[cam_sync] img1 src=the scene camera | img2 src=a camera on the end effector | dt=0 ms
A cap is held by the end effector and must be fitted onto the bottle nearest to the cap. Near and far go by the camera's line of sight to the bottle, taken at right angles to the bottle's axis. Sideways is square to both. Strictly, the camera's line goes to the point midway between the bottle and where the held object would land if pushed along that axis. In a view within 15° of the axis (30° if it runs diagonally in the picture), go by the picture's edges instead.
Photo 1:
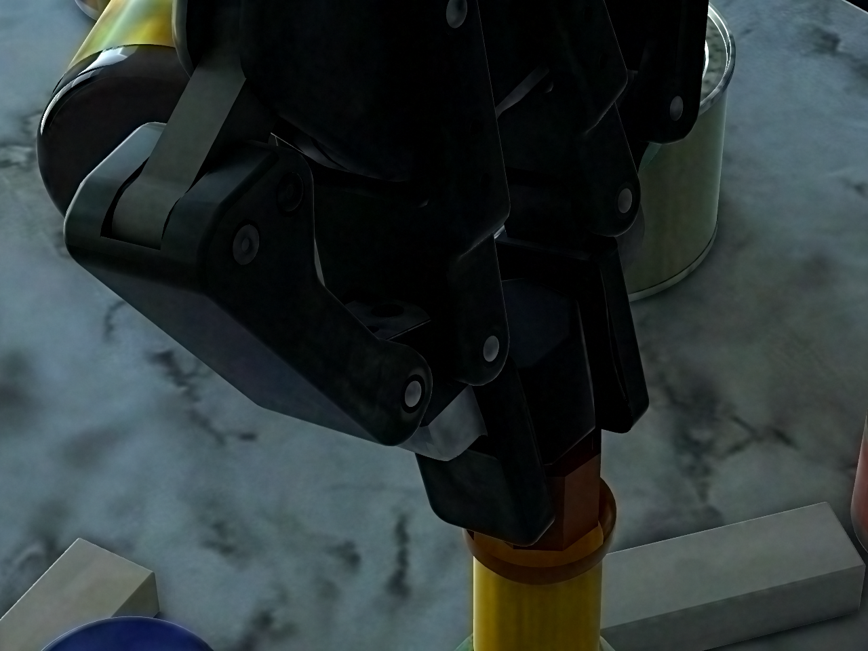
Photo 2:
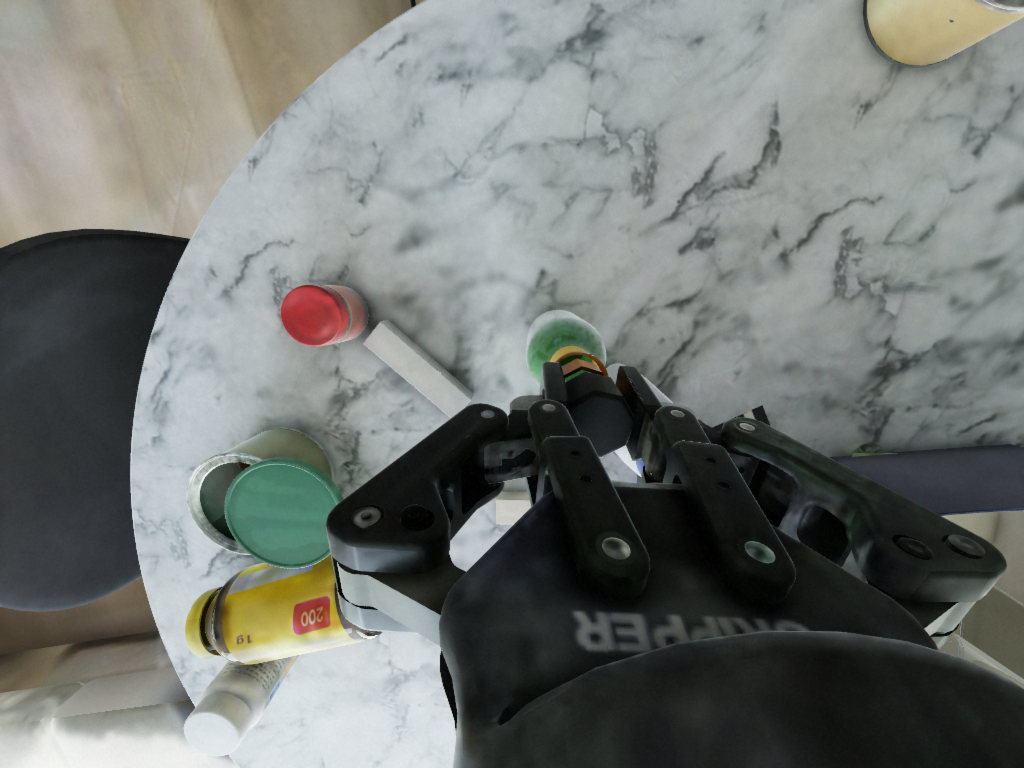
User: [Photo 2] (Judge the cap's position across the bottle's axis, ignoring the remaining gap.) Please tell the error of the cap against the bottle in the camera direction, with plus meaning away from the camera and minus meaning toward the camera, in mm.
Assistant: +3 mm

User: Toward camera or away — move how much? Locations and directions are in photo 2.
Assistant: 3 mm toward the camera.

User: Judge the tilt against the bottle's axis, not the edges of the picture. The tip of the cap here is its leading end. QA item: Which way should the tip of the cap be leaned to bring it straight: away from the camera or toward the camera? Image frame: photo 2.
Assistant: The tip should be leaned 9° away from the camera.
